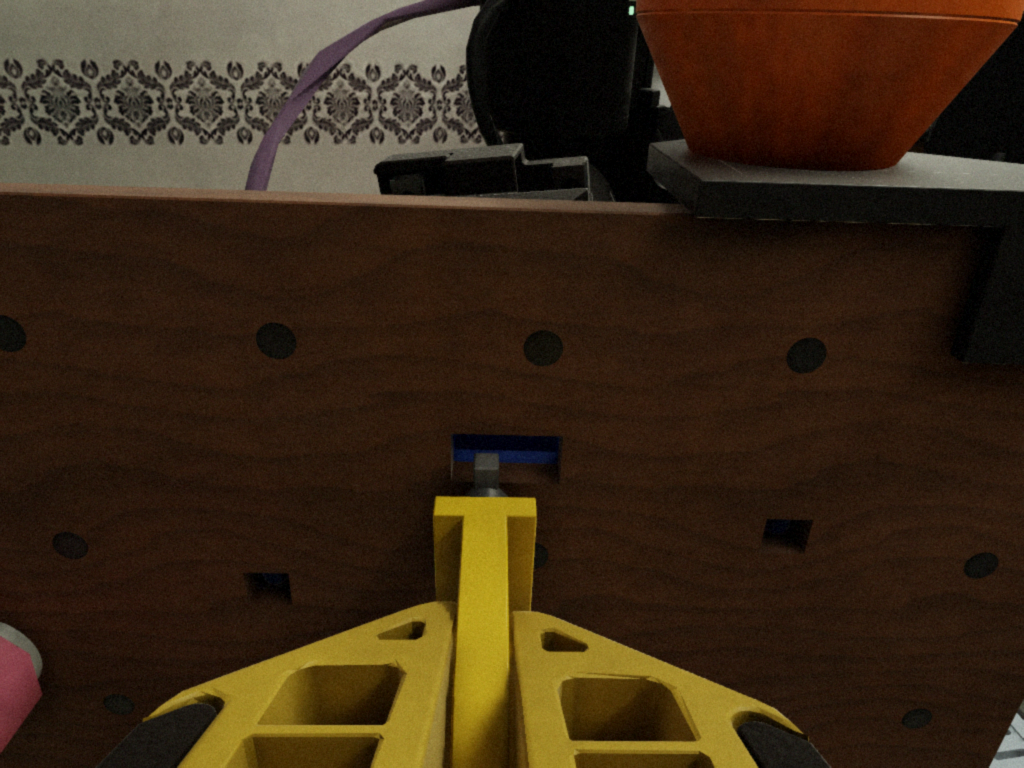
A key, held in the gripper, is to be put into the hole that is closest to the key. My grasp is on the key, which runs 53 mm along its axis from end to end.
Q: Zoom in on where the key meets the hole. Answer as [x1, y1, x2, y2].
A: [180, 188, 760, 768]
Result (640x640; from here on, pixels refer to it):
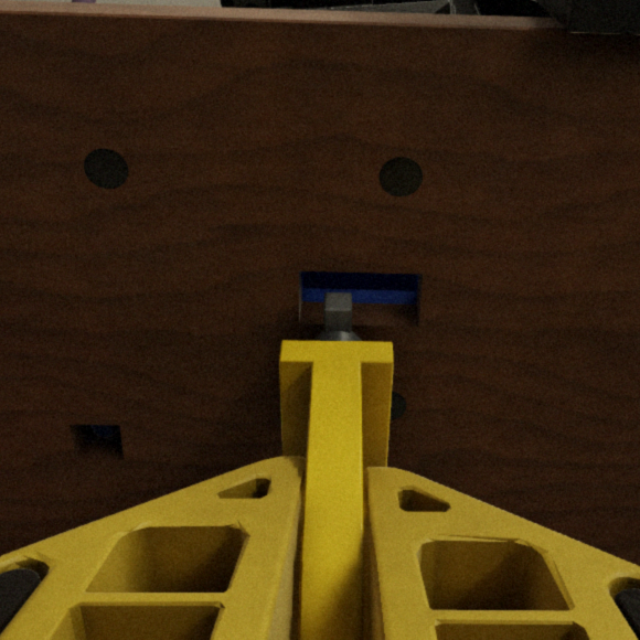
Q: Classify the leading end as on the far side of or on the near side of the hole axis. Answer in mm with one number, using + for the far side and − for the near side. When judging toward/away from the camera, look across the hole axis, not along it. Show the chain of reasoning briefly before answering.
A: Leading end at (337, 333), hole at (360, 299)
Gap along the axis ≈ 1.5 mm
Pushed straight in, it lands at (337, 328)
Its miss has a component of 29.4 px to the far side
Scale that way ≈ 5.59 px/mm
Offset = 29.4 / 5.59 = 5.3 mm
So: 5.3
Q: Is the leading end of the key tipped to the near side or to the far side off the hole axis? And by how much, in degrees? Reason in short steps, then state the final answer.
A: Leading end at (337, 333)
30 mm back along its center line: (333, 502)
If it were straight, that would be at (330, 485)
The difference has a component of 18.2 px to the far side
At about 6.24 px/mm, that's 18.2 / 6.24 = 2.9 mm
Its back end leans asin(2.9 / 30) = 6° that way, so its leading end points to the near side
So: Near side, 6°
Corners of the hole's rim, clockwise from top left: (299, 271), (422, 274), (418, 325), (299, 322)
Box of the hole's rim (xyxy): [299, 271, 422, 325]
